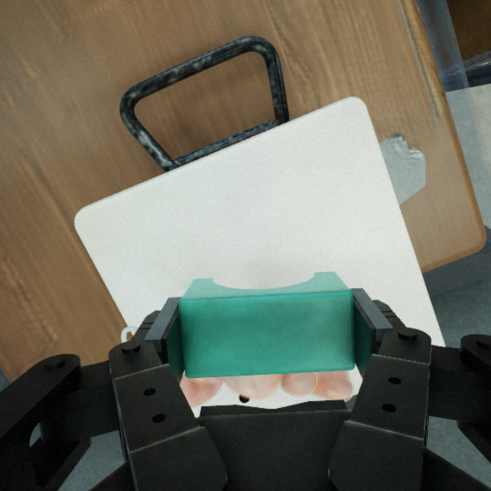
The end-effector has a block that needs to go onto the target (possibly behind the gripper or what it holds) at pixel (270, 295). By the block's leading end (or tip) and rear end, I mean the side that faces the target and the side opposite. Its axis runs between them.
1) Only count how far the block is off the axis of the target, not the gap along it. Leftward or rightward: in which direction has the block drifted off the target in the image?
Leftward

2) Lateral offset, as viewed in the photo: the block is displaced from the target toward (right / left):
Left

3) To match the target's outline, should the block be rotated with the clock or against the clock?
against

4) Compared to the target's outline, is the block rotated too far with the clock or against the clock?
with

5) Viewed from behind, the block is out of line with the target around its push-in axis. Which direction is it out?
Clockwise

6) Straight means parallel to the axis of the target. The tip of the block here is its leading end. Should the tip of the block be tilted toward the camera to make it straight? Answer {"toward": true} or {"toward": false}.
{"toward": true}

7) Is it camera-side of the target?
Yes.
